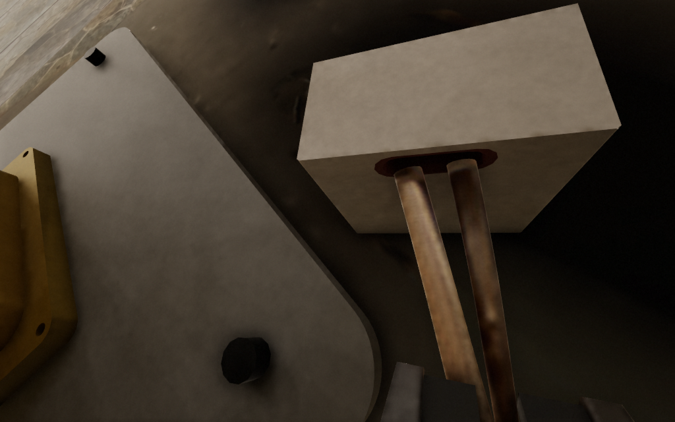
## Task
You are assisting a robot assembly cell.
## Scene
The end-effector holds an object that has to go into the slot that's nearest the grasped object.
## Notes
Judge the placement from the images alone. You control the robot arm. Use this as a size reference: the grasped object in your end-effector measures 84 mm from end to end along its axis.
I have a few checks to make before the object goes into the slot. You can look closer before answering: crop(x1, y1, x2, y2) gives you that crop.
crop(250, 62, 610, 422)
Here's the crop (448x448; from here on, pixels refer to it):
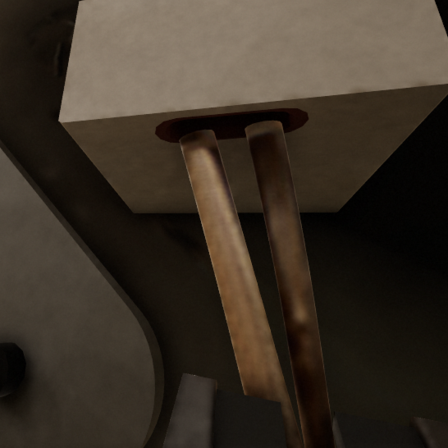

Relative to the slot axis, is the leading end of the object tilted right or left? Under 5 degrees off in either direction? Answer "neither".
Left

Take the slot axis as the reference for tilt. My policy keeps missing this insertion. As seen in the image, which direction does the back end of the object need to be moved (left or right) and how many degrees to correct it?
Left, 8 degrees

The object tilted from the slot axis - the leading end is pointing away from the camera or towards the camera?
Away

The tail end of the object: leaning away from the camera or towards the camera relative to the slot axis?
Towards
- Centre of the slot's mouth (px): [226, 127]
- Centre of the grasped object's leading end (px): [227, 129]
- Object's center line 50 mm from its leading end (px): [288, 384]

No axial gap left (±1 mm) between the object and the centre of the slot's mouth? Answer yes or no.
Yes
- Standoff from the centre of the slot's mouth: 0.6 mm
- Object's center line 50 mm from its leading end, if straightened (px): [237, 378]
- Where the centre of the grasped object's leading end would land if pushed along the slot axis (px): [227, 127]
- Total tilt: 10 degrees
